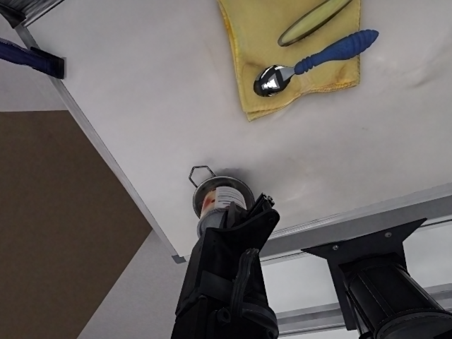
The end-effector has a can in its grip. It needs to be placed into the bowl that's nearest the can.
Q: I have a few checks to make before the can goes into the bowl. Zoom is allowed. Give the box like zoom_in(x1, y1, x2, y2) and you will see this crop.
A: zoom_in(140, 120, 270, 250)
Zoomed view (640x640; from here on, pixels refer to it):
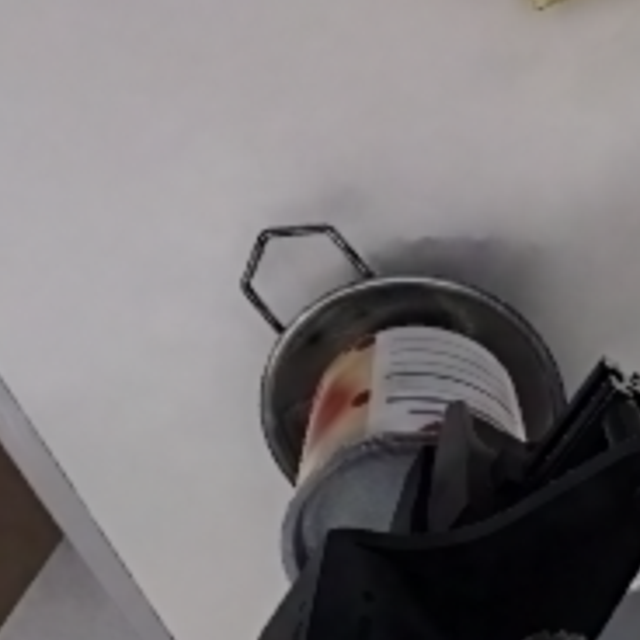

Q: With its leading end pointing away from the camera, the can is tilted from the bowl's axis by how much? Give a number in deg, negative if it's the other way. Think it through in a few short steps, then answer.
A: If it were straight, the can would be seen about 33° from end-on
It's seen about 35° from end-on
Its tail end leans 35 - 33 = 2° away from the camera, so its leading end points toward the camera
Answer: -2

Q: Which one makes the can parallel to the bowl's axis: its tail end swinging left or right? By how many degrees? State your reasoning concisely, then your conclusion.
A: Leading end at (415, 415)
10 mm back along its center line: (415, 435)
If it were straight, that would be at (413, 434)
The difference has a component of 2.4 px right
At about 3.35 px/mm, that's 2.4 / 3.35 = 0.7 mm
Its tail end leans asin(0.7 / 10) = 4° that way, so its leading end points left
Answer: 4° left

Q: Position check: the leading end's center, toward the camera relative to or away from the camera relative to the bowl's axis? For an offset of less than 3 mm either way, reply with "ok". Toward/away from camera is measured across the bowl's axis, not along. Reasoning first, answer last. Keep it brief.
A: Leading end at (415, 415), bowl at (412, 418)
Gap along the axis ≈ 6.4 mm
Pushed straight in, it lands at (417, 404)
Its miss has a component of 13.9 px toward the camera
Scale that way ≈ 2.7 px/mm
Offset = 13.9 / 2.7 = 5.1 mm
Answer: Toward
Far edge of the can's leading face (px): (405, 497)
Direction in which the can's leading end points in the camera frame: [-0.01, -0.38, 0.93]
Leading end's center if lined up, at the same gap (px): (410, 429)
